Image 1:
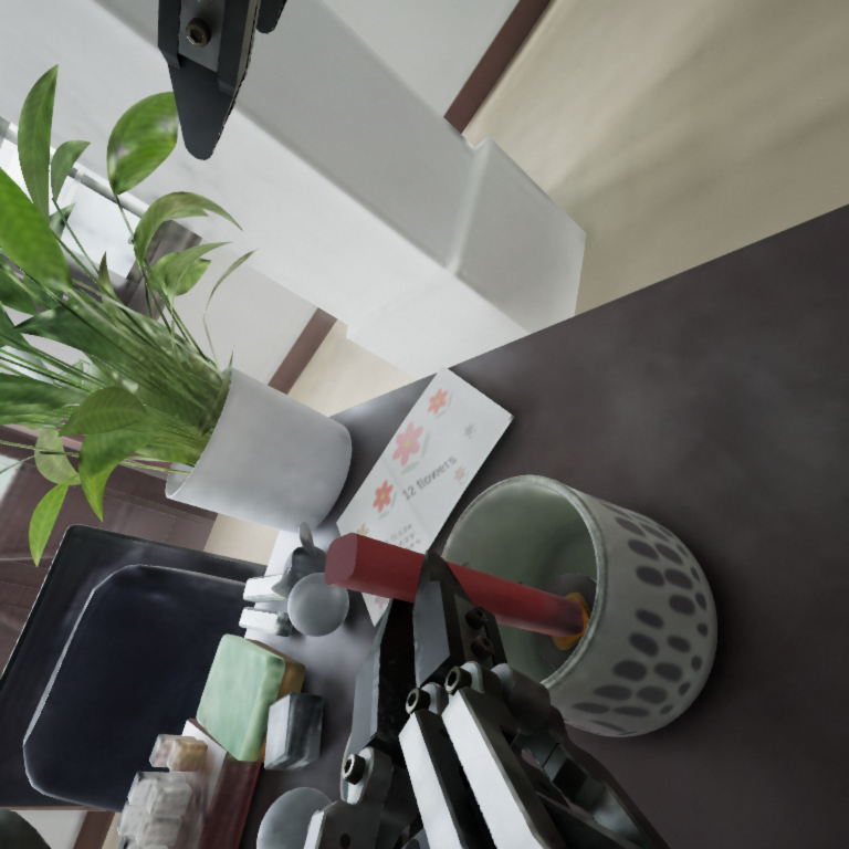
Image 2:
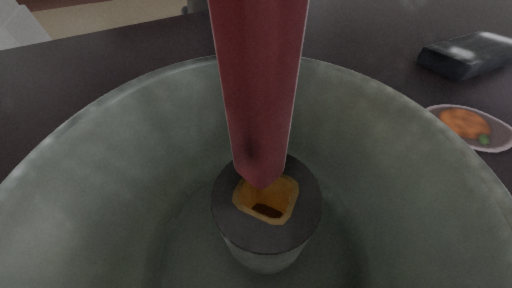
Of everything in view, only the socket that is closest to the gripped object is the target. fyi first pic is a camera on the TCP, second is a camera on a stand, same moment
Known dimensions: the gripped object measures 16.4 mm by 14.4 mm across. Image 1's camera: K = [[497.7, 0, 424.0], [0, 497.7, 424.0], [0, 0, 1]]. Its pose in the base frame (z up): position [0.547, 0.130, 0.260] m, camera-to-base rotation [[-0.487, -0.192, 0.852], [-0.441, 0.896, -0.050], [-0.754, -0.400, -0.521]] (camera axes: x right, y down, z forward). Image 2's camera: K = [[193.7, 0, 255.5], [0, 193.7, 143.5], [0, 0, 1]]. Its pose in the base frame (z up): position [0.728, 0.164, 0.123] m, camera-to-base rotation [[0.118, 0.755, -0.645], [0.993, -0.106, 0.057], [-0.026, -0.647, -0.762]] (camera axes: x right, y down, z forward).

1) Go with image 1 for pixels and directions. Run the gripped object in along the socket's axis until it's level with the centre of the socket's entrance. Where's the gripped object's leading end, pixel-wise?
[579, 623]

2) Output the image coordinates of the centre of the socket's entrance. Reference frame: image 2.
[265, 192]

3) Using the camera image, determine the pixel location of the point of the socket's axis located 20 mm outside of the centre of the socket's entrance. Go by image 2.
[266, 163]

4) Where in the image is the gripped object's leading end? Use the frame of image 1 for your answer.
[566, 618]

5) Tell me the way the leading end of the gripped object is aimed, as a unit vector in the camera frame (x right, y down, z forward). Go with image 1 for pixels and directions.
[0.73, 0.37, 0.57]

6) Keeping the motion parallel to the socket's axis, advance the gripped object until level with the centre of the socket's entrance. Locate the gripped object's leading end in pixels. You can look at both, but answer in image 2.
[259, 180]

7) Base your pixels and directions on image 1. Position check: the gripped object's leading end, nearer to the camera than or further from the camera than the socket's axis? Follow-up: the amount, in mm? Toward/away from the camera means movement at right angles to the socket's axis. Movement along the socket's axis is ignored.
Nearer, 6 mm

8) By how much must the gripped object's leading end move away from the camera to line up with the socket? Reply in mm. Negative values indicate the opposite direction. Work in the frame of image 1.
6

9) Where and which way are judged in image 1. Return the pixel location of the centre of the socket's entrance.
[569, 620]

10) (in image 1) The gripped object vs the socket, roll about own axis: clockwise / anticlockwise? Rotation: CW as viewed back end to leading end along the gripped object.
Clockwise

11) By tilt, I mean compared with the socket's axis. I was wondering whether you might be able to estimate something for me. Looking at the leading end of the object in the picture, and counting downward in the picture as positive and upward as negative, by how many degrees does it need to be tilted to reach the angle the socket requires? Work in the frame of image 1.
+2°

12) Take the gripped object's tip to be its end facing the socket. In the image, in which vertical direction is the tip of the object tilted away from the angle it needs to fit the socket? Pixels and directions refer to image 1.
Up

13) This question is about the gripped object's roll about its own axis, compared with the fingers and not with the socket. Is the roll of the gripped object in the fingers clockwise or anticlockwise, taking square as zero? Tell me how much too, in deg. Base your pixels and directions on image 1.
Clockwise, 31°

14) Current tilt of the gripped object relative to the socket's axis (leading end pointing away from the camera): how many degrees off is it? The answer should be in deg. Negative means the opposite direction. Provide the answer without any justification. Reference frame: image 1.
3

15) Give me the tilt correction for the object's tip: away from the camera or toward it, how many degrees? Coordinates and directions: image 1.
Toward the camera, 3°

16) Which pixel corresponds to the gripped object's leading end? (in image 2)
[258, 167]

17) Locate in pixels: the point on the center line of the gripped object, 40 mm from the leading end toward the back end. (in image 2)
[258, 58]

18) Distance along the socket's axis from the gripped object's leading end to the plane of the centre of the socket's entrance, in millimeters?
10 mm

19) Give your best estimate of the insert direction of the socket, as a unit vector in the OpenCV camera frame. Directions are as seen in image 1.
[0.75, 0.40, 0.52]

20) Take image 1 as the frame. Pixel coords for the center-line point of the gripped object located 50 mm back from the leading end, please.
[492, 599]

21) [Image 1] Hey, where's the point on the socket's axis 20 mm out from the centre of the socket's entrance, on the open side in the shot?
[541, 611]
